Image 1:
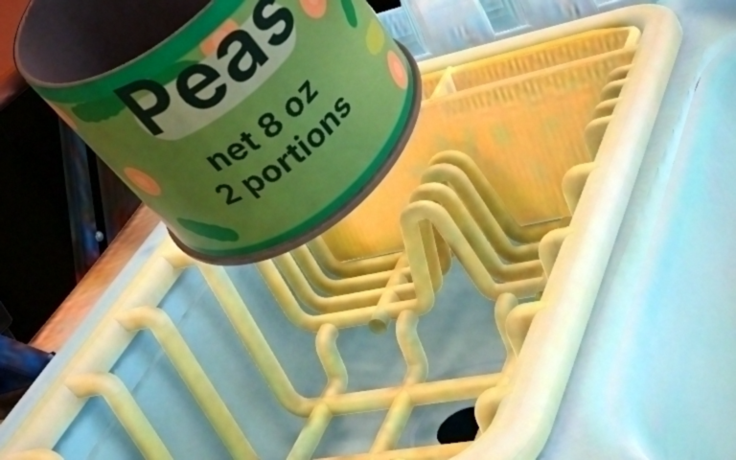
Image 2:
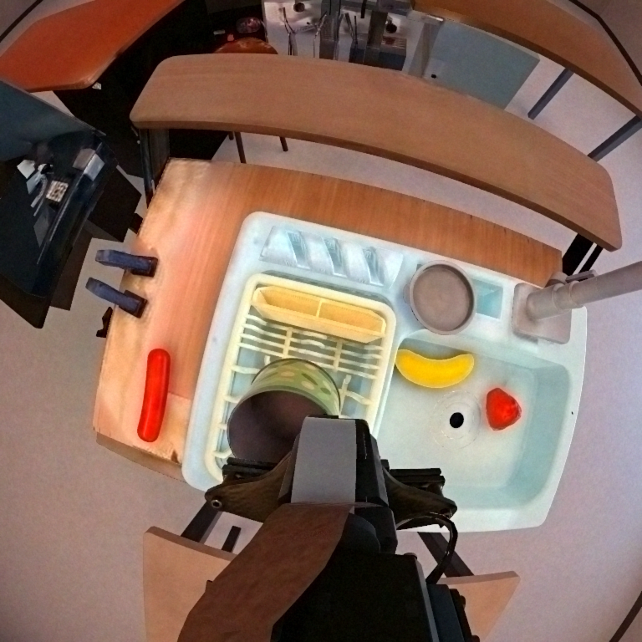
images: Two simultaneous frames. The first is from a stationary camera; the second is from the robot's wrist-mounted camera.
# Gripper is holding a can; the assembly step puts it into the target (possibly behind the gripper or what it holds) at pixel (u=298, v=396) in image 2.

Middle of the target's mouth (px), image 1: (348, 235)
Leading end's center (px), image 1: (291, 146)
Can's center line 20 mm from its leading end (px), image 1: (240, 85)
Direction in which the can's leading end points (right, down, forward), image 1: [0.50, 0.61, 0.61]
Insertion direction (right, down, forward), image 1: [0.42, 0.81, 0.42]
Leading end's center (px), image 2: (294, 402)
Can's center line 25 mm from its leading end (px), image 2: (289, 417)
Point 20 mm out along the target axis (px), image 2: (296, 400)
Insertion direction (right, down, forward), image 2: [-0.03, 0.12, 0.99]
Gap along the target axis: 25.6 mm
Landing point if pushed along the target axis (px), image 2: (295, 397)
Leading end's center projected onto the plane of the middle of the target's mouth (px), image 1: (340, 239)
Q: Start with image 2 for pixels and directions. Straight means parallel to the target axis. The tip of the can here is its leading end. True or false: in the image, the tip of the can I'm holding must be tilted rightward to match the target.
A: False
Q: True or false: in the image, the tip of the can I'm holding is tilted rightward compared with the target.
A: True
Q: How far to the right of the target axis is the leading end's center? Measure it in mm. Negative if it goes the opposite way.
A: -1.8
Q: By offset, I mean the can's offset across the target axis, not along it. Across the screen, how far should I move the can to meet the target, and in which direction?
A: 1.8 mm to the right
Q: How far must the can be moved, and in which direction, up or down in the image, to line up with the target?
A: 0.7 mm up
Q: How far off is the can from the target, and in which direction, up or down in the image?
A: 0.7 mm down
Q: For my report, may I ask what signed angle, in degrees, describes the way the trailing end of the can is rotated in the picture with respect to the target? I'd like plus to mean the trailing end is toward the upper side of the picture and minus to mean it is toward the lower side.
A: -16°
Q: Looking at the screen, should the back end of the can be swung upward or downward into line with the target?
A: upward
